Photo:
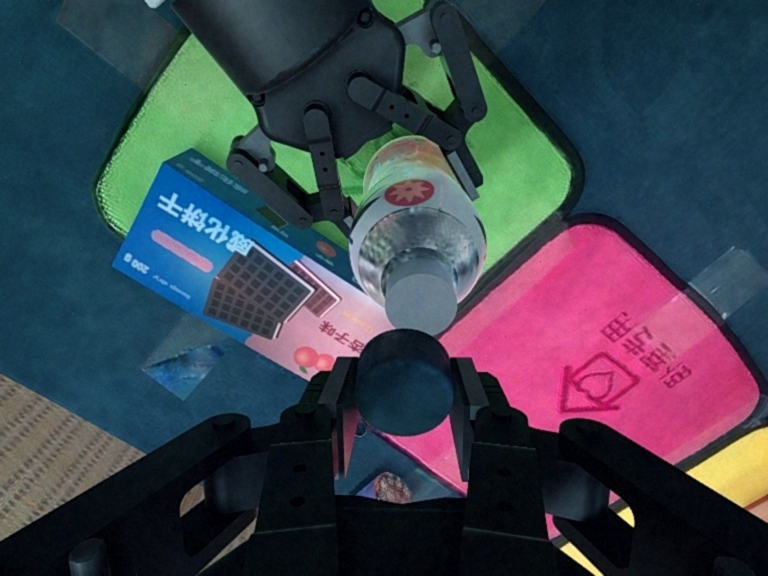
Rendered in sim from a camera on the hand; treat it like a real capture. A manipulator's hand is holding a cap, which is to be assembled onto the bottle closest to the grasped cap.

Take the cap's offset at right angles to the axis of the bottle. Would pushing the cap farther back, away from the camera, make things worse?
Yes

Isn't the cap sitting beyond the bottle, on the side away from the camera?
Yes

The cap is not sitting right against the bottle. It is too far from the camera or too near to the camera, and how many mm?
Too far from the camera, by 11.3 mm.

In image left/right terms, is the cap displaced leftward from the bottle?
Yes
